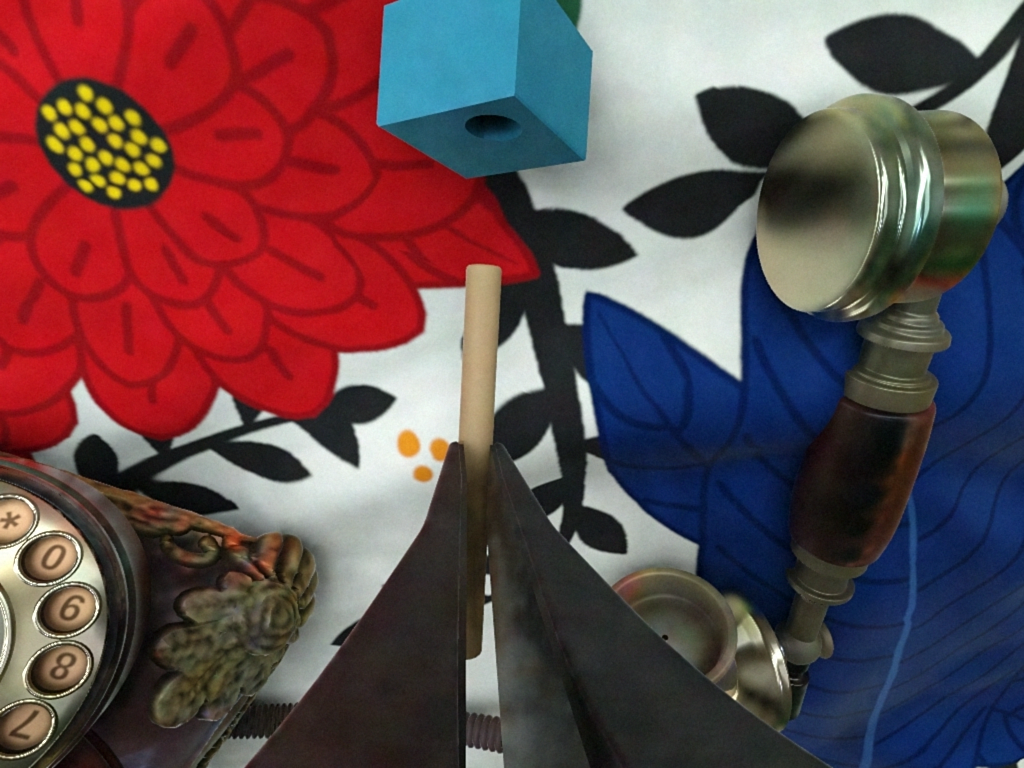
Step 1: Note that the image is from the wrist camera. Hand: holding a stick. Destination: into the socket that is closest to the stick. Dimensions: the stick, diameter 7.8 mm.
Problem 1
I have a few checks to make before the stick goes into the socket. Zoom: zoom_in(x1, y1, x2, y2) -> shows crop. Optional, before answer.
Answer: zoom_in(290, 70, 660, 440)
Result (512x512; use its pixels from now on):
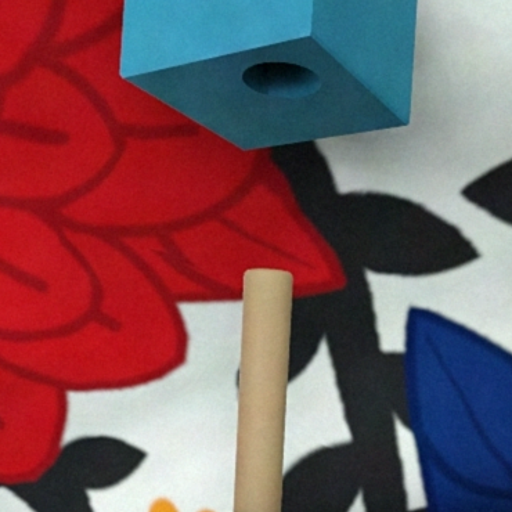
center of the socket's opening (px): (281, 80)
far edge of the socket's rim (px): (280, 97)
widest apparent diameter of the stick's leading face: 49 px
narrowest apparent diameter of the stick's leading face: 6 px
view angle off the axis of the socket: 66.2°
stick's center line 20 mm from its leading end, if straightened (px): (260, 396)
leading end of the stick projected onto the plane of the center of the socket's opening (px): (280, 92)
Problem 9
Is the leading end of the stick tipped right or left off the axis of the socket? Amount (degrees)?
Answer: left, 0.8°
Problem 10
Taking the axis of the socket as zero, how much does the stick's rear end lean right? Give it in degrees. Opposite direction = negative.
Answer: 0.8
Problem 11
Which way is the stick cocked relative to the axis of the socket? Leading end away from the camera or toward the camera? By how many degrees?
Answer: toward, 4.6°
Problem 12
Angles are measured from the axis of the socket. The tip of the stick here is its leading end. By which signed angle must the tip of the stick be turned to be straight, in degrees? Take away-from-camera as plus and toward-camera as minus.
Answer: +4.6°
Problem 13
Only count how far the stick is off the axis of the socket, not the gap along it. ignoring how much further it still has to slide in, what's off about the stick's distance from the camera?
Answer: it's too far
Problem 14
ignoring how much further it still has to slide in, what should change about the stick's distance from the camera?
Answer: make it closer
